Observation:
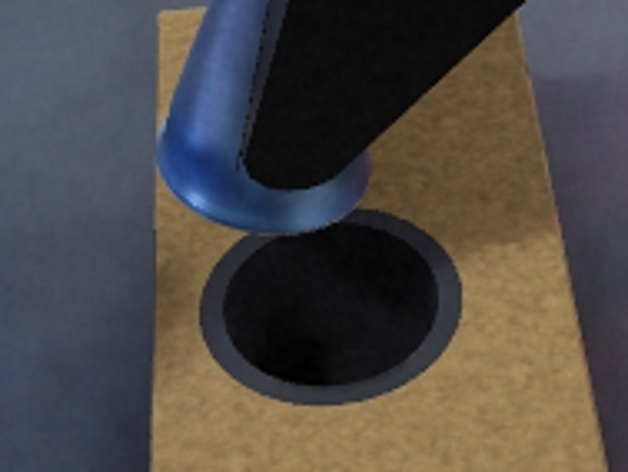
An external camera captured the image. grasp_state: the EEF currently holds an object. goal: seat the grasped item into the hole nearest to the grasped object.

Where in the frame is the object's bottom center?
(263, 159)
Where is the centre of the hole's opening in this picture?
(330, 301)
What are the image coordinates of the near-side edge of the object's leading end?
(273, 235)
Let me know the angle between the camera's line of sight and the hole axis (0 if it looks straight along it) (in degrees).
41.8 deg
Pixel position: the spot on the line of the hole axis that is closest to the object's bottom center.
(313, 168)
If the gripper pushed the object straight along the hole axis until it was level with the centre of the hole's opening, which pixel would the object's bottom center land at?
(283, 292)
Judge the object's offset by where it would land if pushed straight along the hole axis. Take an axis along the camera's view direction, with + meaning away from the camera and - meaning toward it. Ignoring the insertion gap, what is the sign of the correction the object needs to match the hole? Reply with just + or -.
-
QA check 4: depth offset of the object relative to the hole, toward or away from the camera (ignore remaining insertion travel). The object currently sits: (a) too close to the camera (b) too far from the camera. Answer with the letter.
b
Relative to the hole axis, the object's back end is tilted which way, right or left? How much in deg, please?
Right, 13.0 deg
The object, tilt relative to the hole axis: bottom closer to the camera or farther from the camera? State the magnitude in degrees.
Closer, 0.8 deg
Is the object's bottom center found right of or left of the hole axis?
Left
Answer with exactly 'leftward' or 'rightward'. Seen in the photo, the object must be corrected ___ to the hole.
rightward
